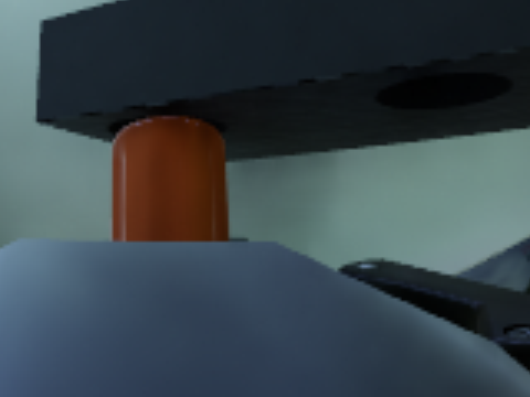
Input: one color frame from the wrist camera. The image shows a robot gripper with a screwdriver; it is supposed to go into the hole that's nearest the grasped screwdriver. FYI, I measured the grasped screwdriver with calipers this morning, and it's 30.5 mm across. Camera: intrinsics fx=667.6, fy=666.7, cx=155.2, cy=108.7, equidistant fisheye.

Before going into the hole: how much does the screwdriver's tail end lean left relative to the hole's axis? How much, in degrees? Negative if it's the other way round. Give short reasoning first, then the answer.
Leading end at (168, 133)
20 mm back along its center line: (169, 203)
If it were straight, that would be at (168, 206)
The difference has a component of 1.5 px right
At about 3.78 px/mm, that's 1.5 / 3.78 = 0.4 mm
Its tail end leans asin(0.4 / 20) = 1° that way, so its leading end points left
Answer: -1
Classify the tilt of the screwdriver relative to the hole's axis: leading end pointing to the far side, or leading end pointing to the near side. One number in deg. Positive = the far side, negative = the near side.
11
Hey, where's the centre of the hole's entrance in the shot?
(167, 129)
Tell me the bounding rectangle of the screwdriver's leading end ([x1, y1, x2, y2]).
[117, 112, 218, 151]
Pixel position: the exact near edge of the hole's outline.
(167, 116)
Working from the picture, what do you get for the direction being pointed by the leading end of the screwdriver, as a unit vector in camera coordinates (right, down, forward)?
[-0.01, -0.91, 0.42]
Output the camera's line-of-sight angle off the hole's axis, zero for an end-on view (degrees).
78
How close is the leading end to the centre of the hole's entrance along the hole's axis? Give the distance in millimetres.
3.3 mm
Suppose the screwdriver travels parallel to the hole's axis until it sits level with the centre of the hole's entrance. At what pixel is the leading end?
(168, 121)
